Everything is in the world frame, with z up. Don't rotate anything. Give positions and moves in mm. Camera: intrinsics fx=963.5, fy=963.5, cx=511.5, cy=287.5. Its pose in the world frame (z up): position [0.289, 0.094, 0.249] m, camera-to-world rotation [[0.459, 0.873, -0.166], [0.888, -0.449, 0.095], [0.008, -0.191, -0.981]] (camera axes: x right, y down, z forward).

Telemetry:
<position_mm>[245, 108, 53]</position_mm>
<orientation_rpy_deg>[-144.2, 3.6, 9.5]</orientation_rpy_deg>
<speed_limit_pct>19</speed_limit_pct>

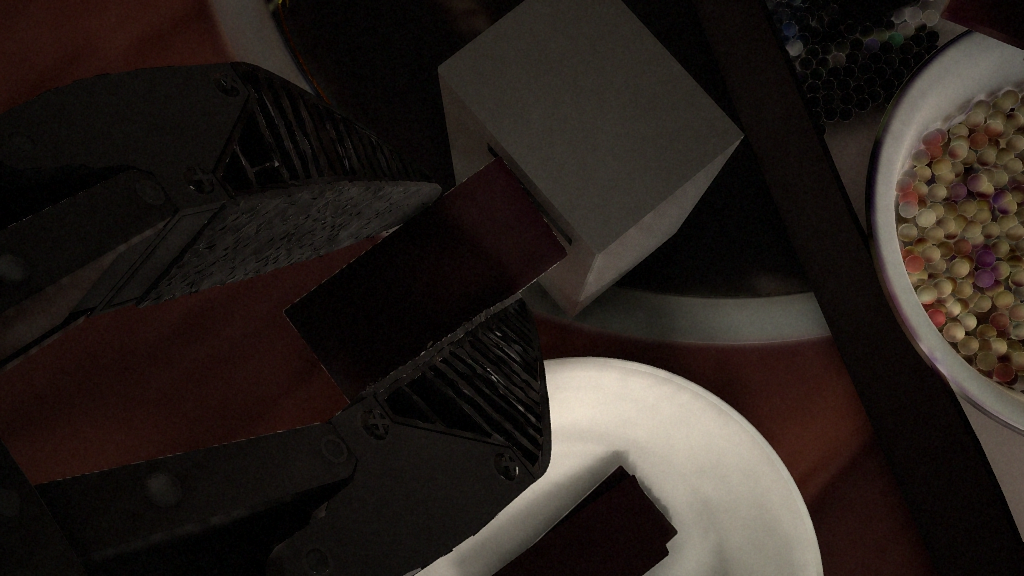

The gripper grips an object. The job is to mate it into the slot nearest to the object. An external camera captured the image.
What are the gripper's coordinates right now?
[245, 108, 53]

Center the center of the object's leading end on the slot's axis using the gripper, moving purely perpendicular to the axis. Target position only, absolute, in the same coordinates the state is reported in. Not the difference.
[241, 107, 48]

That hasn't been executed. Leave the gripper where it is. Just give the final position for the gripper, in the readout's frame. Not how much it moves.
[245, 108, 53]
